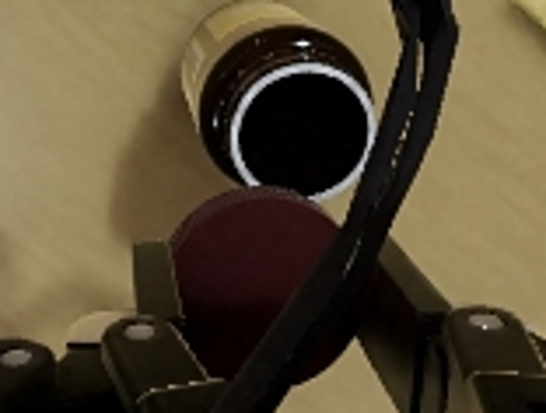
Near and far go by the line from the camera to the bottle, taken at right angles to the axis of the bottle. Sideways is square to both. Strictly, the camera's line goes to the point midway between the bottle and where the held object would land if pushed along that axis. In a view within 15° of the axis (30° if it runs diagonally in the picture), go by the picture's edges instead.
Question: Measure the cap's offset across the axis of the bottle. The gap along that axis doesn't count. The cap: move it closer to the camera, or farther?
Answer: Closer
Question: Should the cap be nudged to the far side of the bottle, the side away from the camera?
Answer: No
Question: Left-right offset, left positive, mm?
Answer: 24 mm
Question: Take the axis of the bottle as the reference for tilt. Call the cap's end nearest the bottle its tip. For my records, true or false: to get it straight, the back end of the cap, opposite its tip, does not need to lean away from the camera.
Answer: False
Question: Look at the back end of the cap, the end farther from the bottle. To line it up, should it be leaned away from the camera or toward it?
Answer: Away
